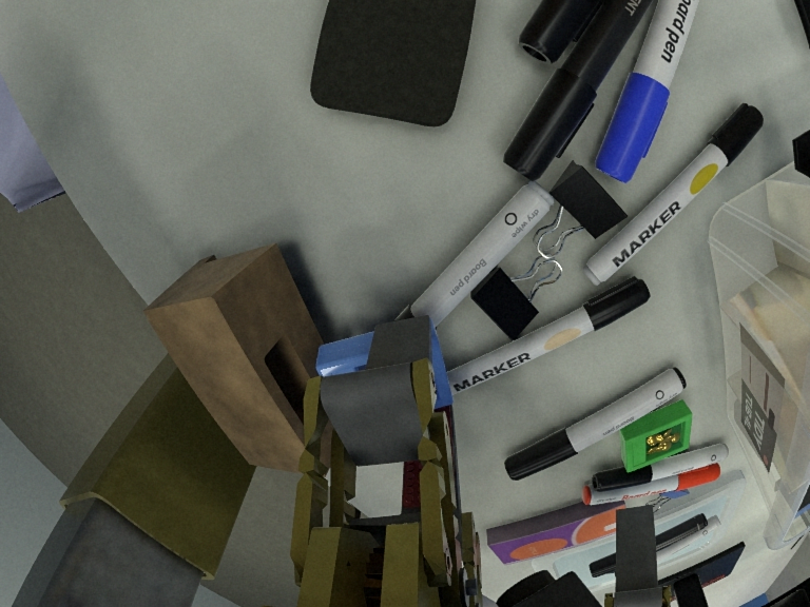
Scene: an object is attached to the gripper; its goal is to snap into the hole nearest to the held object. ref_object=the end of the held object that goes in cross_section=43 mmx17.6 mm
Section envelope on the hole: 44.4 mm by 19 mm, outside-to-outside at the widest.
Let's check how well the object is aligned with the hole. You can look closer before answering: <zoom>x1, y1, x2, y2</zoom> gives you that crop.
<zoom>200, 240, 450, 490</zoom>
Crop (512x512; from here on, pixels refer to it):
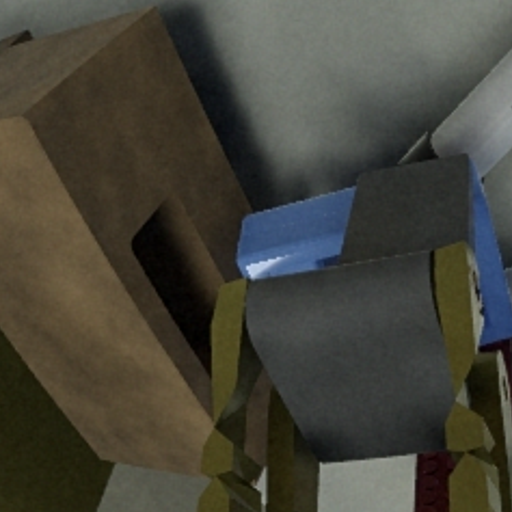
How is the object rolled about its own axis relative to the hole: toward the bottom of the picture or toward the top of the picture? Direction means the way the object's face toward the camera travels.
down
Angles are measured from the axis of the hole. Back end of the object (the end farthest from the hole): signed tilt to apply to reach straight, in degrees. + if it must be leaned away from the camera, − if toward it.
-19°
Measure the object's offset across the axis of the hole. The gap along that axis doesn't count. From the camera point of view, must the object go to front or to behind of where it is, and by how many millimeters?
To front, 18.6 mm
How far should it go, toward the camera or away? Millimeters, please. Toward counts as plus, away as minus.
+18.6 mm
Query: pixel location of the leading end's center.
(270, 306)
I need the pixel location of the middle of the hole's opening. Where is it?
(197, 296)
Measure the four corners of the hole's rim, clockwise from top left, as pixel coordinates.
(174, 188), (256, 338), (222, 396), (127, 243)
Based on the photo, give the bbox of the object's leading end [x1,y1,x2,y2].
[233, 214, 301, 391]
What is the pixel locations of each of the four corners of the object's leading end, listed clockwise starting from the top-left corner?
(239, 214), (301, 343), (301, 391), (233, 260)
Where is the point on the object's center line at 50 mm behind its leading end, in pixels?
(480, 252)
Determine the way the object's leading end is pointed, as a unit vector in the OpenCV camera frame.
[-0.96, 0.26, 0.03]
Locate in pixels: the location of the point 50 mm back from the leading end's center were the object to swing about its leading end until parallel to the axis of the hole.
(473, 303)
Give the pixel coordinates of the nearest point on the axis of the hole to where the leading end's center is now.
(220, 296)
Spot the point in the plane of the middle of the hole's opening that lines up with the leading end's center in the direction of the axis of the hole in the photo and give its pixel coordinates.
(247, 306)
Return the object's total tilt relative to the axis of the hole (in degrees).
23°
